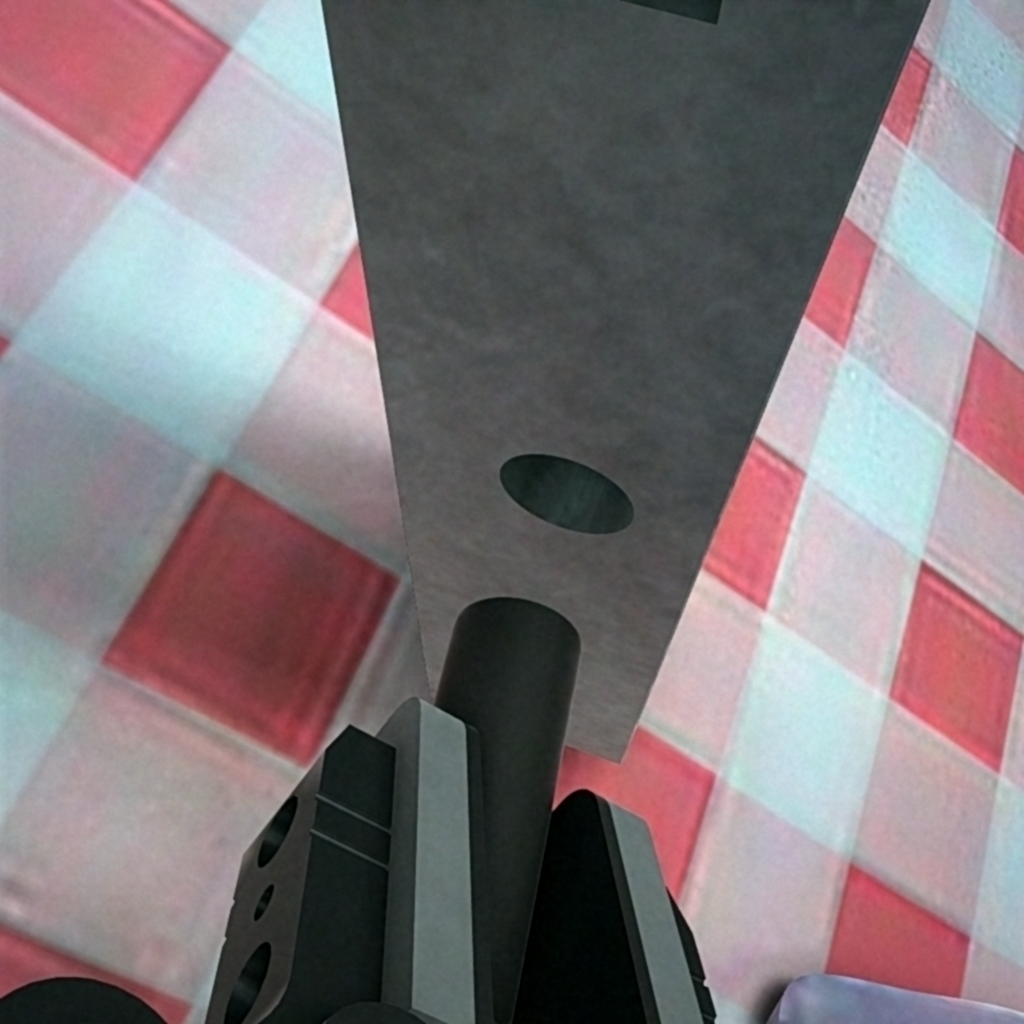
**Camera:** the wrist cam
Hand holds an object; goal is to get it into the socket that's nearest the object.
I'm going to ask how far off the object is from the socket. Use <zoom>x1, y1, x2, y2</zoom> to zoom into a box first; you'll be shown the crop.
<zoom>250, 350, 860, 960</zoom>
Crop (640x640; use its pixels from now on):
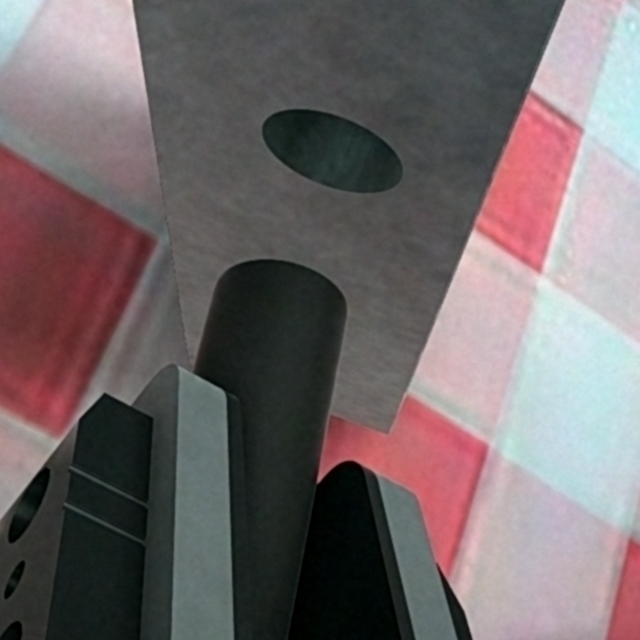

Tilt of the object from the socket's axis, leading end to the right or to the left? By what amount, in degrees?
6.7° left

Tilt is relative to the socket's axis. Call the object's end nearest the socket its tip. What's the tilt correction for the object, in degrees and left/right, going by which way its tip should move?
6.7° right

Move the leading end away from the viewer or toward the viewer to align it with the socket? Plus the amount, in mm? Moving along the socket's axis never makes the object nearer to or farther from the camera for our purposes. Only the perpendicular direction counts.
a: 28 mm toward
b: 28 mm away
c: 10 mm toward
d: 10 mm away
c

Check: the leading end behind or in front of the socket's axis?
behind

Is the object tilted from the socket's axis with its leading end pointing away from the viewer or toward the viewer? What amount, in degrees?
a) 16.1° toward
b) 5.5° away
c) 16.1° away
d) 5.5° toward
c

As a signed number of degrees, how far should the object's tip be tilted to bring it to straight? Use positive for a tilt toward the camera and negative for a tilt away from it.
+16.1°

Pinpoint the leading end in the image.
x=280, y=302

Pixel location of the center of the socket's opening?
x=331, y=152

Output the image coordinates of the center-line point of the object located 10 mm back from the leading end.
x=263, y=379

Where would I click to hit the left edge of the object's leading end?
x=214, y=283

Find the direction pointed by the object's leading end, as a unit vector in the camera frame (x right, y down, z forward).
[0.18, -0.72, 0.67]

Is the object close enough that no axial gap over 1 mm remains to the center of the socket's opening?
no

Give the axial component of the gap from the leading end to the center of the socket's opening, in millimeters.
14

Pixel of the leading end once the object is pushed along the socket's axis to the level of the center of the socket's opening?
x=322, y=194

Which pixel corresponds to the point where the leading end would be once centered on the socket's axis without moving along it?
x=287, y=267

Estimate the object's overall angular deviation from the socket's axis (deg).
17.4
